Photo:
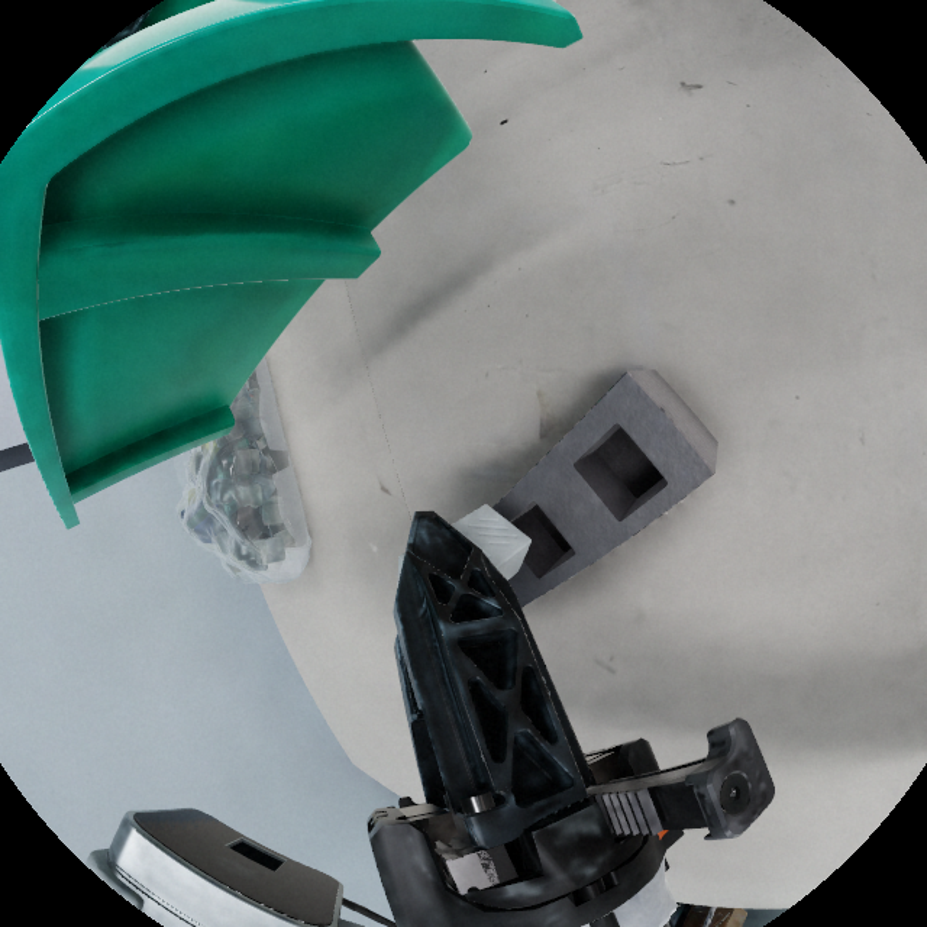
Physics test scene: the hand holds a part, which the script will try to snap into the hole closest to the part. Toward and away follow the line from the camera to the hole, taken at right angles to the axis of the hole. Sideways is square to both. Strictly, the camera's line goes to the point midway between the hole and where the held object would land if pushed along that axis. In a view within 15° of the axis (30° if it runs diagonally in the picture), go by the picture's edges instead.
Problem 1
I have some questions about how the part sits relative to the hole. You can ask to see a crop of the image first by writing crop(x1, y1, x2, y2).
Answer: crop(410, 410, 630, 630)
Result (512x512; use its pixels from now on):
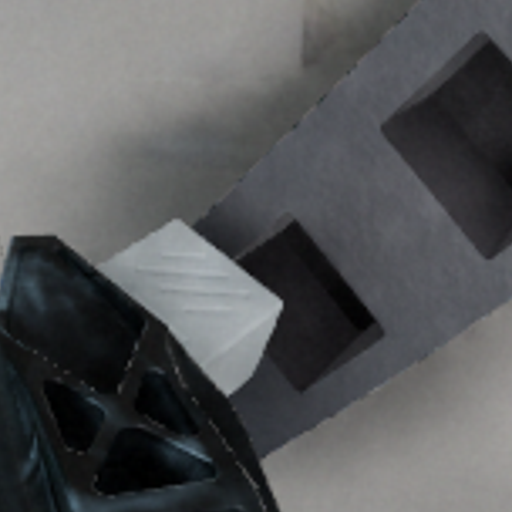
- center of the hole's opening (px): (294, 306)
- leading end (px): (216, 298)
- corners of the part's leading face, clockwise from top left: (177, 215), (287, 301), (253, 377), (155, 295)
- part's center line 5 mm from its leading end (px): (192, 315)
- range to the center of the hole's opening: 12.1 cm
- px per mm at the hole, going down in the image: 7.3
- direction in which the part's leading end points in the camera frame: [0.70, -0.34, 0.62]
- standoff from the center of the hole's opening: 4.0 mm
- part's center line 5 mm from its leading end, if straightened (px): (196, 312)
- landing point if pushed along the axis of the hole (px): (231, 287)
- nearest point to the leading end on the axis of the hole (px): (280, 318)

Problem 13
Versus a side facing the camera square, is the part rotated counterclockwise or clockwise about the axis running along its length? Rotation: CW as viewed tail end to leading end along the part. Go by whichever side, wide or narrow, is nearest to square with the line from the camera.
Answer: counterclockwise

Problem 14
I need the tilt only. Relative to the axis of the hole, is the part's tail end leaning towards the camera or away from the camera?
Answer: away

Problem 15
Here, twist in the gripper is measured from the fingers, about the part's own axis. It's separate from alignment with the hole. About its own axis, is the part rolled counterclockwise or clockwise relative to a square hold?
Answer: counterclockwise

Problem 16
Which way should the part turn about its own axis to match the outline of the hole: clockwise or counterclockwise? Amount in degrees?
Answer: clockwise, 20 degrees

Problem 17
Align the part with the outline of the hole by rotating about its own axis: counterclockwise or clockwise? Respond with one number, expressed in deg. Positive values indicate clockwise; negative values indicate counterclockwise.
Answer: 20

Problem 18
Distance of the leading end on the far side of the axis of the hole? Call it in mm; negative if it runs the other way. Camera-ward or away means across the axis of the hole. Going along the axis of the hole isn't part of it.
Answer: 6.8

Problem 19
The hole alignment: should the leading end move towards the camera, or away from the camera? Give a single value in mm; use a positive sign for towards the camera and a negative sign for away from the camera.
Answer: 6.8
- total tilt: 11 degrees
